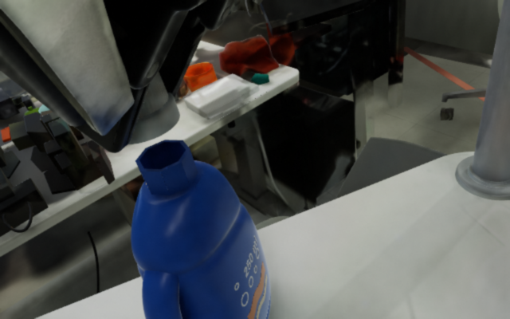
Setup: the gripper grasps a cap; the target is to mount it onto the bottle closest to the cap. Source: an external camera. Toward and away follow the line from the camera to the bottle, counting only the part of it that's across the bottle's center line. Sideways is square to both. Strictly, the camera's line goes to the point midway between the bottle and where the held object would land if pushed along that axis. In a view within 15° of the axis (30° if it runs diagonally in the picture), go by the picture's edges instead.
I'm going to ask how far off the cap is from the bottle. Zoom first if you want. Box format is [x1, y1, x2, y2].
[60, 80, 210, 230]
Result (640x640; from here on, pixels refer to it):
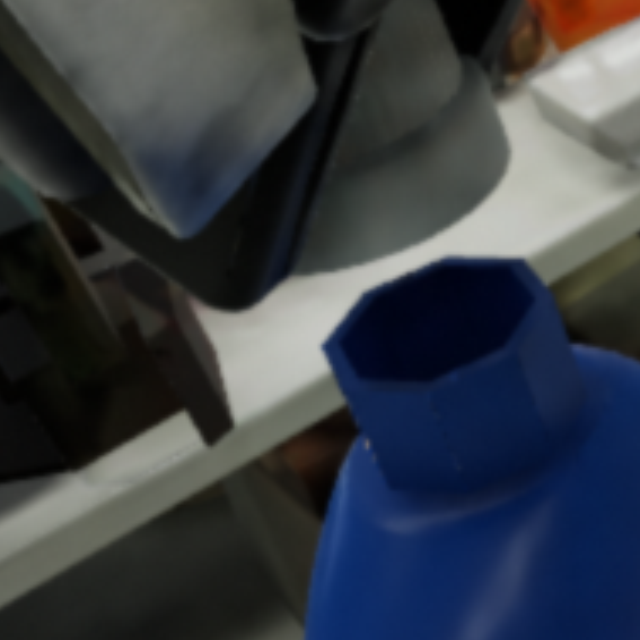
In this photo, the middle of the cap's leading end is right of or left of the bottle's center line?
Left
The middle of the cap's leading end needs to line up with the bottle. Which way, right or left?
Right
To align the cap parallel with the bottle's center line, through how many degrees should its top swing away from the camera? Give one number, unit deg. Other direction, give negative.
0
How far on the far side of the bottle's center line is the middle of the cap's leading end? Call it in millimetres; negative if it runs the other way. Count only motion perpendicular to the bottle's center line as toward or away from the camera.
4.8
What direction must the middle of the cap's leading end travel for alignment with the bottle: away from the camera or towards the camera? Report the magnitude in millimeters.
Towards, 4.8 mm
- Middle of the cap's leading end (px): (363,194)
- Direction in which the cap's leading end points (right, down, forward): [0.18, 0.79, 0.59]
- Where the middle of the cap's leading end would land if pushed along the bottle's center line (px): (406,300)
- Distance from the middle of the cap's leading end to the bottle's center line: 5.1 mm
